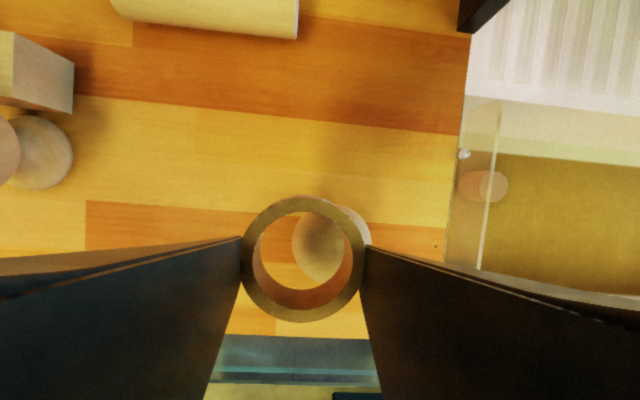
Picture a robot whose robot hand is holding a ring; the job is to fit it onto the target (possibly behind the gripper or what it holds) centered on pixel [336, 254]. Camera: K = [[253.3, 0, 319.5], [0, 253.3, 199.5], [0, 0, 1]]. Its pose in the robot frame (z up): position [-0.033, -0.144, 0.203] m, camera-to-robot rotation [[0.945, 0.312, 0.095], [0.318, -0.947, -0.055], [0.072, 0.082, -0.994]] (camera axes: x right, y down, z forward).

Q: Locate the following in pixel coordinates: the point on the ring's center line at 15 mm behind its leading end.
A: [303, 261]
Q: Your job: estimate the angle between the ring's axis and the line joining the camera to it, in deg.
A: 15°
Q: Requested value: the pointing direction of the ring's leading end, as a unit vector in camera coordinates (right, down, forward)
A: [-0.08, -0.08, 0.99]
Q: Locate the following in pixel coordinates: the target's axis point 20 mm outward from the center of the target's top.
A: [344, 270]
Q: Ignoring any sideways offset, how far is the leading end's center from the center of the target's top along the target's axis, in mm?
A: 14.2 mm
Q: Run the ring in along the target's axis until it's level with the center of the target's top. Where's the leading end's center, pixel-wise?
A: [302, 239]
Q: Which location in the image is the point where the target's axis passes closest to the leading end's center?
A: [341, 265]
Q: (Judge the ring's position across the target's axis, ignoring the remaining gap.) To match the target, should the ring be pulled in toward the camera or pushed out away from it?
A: Pushed out
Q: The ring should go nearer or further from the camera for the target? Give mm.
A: Further, 10.4 mm.
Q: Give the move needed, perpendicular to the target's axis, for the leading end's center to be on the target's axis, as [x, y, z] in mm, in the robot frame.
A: [16.4, -1.7, 0.0]
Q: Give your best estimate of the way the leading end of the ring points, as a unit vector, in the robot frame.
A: [-0.01, -0.01, -1.00]
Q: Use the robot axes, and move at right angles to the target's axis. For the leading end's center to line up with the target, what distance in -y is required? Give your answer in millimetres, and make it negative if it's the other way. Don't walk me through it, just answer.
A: 1.7
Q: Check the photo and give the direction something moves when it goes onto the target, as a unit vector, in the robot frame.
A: [0.00, 0.00, -1.00]
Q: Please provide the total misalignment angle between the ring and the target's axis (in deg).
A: 1°
